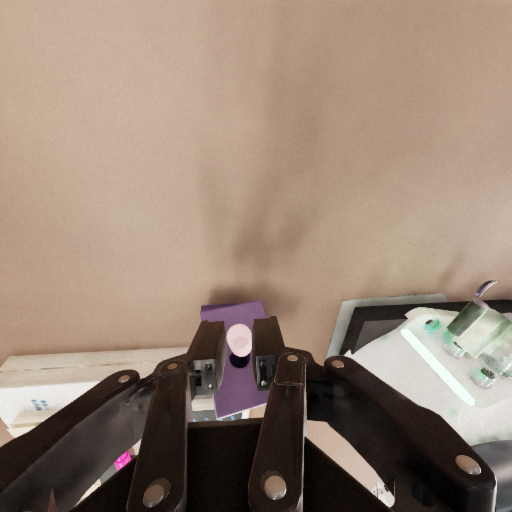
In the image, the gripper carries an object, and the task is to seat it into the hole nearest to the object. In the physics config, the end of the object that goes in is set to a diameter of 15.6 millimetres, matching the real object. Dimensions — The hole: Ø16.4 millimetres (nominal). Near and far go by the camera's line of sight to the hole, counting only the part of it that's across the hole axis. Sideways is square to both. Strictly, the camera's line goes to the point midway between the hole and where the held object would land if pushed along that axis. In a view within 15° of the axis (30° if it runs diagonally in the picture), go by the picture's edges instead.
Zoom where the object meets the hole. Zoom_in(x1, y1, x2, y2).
zoom_in(190, 300, 290, 400)
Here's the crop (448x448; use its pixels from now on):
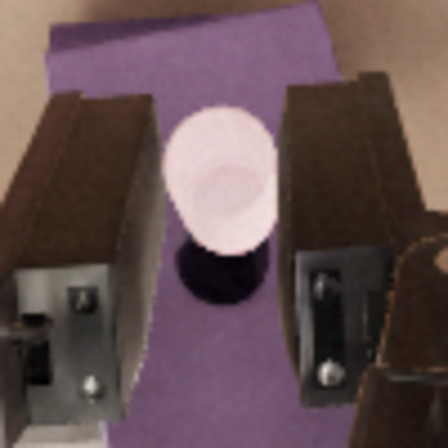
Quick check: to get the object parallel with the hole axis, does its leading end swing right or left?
left
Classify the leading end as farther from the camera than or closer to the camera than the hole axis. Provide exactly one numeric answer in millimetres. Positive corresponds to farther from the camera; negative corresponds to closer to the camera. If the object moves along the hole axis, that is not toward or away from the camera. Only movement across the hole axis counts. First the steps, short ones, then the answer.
Leading end at (230, 203), hole at (223, 255)
Gap along the axis ≈ 20.0 mm
Pushed straight in, it lands at (217, 236)
Its miss has a component of 15.1 px farther from the camera
Scale that way ≈ 5.93 px/mm
Offset = 15.1 / 5.93 = 2.5 mm
So: 2.5
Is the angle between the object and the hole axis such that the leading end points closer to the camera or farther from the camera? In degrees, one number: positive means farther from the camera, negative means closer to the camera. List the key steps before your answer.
Leading end at (230, 203)
30 mm back along its center line: (220, 165)
If it were straight, that would be at (255, 141)
The difference has a component of 34.6 px closer to the camera
At about 7.1 px/mm, that's 34.6 / 7.1 = 4.9 mm
Its back end leans asin(4.9 / 30) = 9° that way, so its leading end points farther from the camera
So: 9
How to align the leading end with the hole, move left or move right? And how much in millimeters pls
2.1 mm right
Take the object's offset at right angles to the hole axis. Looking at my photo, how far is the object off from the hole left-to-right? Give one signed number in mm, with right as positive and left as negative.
-2.1 mm
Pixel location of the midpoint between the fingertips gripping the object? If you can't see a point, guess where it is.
(224, 148)
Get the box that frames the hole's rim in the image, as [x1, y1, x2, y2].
[175, 207, 269, 305]
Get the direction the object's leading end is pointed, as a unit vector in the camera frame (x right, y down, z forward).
[0.00, 0.48, 0.88]
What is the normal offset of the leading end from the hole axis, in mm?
3.3
